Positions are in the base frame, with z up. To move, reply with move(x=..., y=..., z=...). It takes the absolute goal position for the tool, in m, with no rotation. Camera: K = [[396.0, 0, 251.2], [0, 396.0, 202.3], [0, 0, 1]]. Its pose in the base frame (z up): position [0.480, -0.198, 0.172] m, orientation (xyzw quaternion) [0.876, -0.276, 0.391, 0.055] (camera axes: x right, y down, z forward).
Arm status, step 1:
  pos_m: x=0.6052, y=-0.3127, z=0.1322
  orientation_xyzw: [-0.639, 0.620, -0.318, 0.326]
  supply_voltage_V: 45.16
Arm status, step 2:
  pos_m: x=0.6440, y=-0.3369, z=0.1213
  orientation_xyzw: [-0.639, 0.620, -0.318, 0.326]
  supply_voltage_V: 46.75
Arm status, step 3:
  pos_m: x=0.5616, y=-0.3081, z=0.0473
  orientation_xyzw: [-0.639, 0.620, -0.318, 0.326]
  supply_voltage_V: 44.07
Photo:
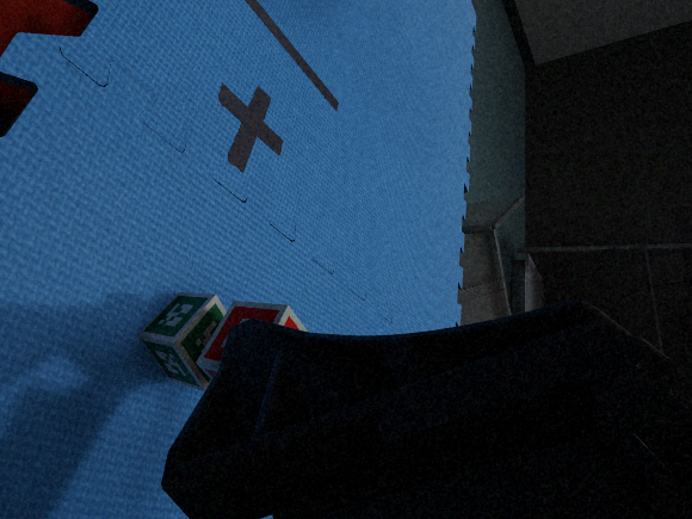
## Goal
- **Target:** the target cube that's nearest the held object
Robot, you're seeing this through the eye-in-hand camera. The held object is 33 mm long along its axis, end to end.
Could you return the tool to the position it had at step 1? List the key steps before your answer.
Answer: Now at x=0.5616, y=-0.3081, z=0.0473
Move by x=0.0436, y=-0.0046, z=0.0849
x: 0.5616 + 0.0436 = 0.6052
y: -0.3081 - 0.0046 = -0.3127
z: 0.0473 + 0.0849 = 0.1322
=> move(x=0.6052, y=-0.3127, z=0.1322)
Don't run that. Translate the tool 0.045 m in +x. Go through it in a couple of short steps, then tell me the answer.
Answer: Now at x=0.5616, y=-0.3081, z=0.0473
Move by x=0.0450, y=0.0000, z=0.0000
x: 0.5616 + 0.0450 = 0.6066
y: -0.3081 + 0.0000 = -0.3081
z: 0.0473 + 0.0000 = 0.0473
=> move(x=0.6066, y=-0.3081, z=0.0473)
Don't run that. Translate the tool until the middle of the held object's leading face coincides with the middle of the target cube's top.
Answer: move(x=0.5637, y=-0.3072, z=0.0295)
